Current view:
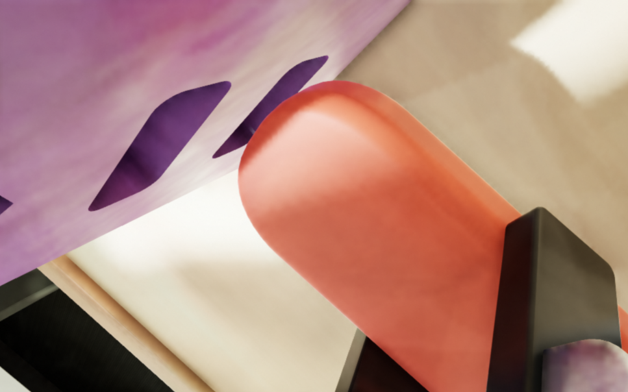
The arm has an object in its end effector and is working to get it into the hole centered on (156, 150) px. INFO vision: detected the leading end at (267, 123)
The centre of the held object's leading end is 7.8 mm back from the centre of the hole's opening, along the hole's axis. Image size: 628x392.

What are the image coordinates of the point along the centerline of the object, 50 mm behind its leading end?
(459, 296)
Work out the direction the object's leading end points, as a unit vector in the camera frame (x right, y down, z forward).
[-0.73, -0.65, -0.22]
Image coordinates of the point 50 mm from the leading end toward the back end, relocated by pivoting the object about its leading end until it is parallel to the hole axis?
(427, 325)
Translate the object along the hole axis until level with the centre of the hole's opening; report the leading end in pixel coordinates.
(238, 87)
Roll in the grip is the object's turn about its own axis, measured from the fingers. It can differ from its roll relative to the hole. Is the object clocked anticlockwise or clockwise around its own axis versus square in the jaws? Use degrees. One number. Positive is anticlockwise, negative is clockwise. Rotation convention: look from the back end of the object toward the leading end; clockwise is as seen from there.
-11
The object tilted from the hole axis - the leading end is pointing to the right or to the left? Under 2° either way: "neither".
left
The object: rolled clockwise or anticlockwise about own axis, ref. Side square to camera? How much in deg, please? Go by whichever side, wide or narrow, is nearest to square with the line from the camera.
anticlockwise, 33°
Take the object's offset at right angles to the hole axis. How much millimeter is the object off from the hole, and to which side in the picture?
18.5 mm to the right
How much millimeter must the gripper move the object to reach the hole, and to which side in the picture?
18.5 mm to the left
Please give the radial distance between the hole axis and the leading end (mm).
18.9 mm
